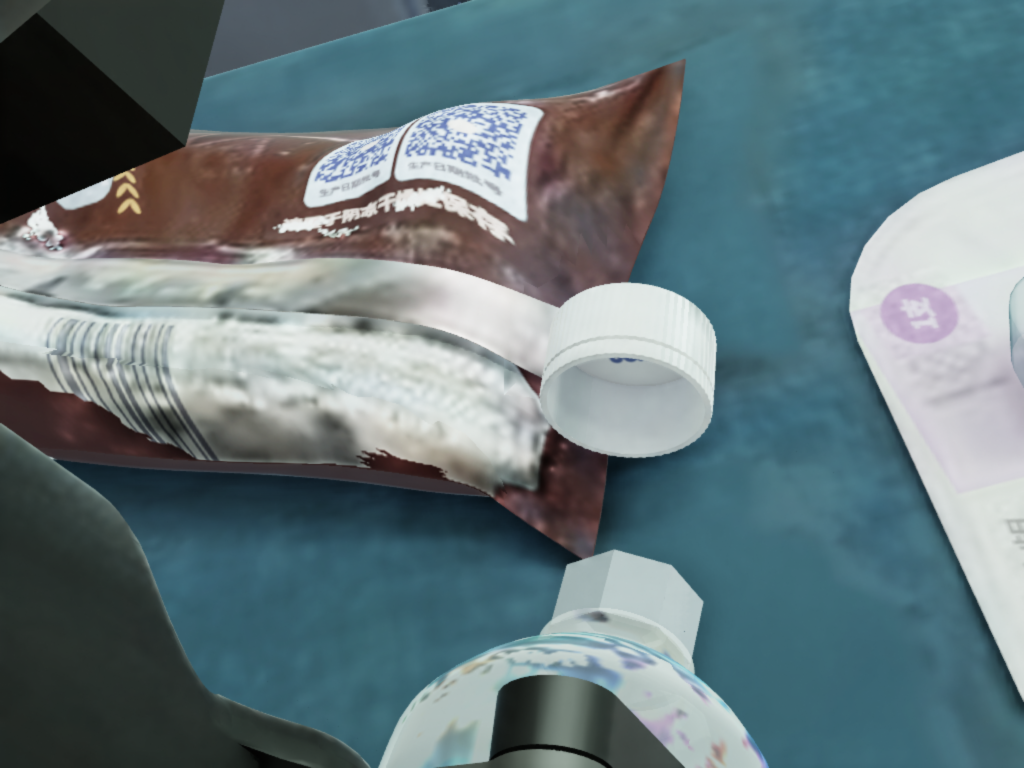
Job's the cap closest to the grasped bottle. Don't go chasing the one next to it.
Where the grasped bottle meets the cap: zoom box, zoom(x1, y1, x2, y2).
zoom(460, 280, 920, 740)
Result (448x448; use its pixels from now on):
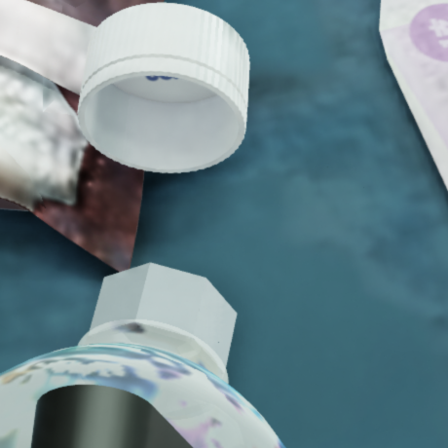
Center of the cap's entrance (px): (161, 123)
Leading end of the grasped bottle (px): (165, 312)
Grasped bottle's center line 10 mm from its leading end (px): (154, 357)
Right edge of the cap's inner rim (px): (238, 132)
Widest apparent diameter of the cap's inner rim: 154 px
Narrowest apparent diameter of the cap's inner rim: 93 px
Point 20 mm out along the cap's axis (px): (151, 215)
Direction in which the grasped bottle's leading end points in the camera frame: [0.22, -0.68, 0.70]

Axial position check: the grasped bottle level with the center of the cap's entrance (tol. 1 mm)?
No
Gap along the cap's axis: 36 mm
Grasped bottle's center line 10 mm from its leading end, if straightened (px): (160, 363)
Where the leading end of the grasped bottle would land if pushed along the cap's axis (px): (182, 145)

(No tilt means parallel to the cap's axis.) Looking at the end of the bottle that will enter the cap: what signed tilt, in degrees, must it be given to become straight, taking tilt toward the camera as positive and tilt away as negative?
8°

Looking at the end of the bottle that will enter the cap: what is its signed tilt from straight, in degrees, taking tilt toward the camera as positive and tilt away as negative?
-8°

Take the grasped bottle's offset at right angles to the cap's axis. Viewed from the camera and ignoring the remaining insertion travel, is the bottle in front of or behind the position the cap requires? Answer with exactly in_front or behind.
behind

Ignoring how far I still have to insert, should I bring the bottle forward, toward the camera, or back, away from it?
I should bring it forward.

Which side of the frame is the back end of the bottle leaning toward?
Left

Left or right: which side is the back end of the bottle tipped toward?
Left
